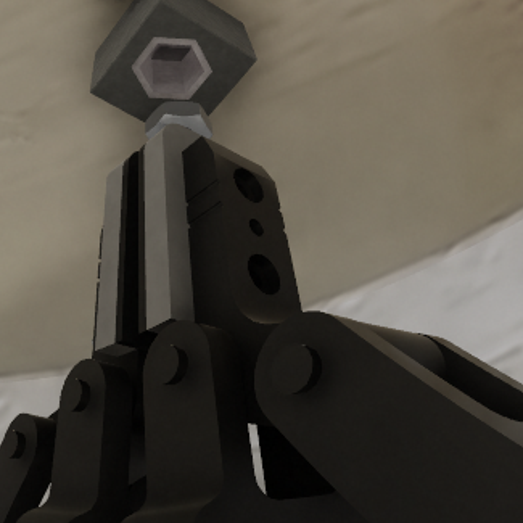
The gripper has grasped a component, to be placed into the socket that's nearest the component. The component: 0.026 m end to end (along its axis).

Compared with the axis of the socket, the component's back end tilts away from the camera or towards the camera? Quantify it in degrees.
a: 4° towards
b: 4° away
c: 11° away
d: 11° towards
c
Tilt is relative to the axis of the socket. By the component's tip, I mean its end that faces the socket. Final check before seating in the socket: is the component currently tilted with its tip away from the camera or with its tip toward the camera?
It is tilted with its tip 11° toward the camera.
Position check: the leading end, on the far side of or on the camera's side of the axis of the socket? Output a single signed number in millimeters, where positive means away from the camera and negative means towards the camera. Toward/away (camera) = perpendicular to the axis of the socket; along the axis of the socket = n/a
-0.2
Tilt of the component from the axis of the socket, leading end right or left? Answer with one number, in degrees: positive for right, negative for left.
1
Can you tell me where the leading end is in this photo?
[178, 121]
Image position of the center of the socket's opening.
[171, 69]
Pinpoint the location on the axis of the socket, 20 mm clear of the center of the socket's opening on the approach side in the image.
[177, 119]
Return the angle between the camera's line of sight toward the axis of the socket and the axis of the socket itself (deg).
31°
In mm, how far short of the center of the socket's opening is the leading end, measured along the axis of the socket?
20.9 mm
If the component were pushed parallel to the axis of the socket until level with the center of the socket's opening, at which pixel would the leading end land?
[172, 68]
